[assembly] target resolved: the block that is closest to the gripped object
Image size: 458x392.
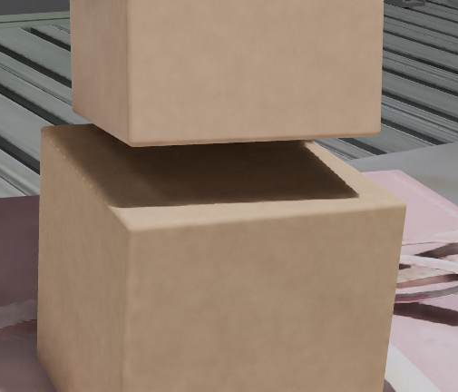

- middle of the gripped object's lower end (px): (214, 124)

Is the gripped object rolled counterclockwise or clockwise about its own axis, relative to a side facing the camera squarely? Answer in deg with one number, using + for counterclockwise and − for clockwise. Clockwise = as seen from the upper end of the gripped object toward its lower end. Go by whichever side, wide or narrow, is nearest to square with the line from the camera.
16.9

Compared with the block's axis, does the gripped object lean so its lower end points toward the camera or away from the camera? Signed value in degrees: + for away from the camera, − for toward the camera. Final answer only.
-9.3

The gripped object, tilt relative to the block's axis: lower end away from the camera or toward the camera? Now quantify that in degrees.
toward, 9.3°

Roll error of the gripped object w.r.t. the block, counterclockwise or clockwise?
clockwise
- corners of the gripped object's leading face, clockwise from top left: (71, 113), (278, 105), (382, 137), (128, 148)
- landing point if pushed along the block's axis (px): (211, 159)
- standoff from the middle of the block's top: 6.5 mm
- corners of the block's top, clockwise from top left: (38, 124), (274, 112), (411, 202), (127, 227)

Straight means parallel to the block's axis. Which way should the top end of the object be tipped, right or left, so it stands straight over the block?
It should be tipped right.

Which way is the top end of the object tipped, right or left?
It's tipped left.
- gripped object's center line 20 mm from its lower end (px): (214, 7)

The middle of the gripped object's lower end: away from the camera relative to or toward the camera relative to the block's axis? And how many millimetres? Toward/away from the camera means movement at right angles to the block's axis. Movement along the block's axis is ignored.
away, 0.8 mm
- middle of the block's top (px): (212, 160)
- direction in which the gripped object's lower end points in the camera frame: [0.00, 0.98, 0.18]
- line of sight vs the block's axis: 71.8°
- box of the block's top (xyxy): [38, 112, 411, 227]
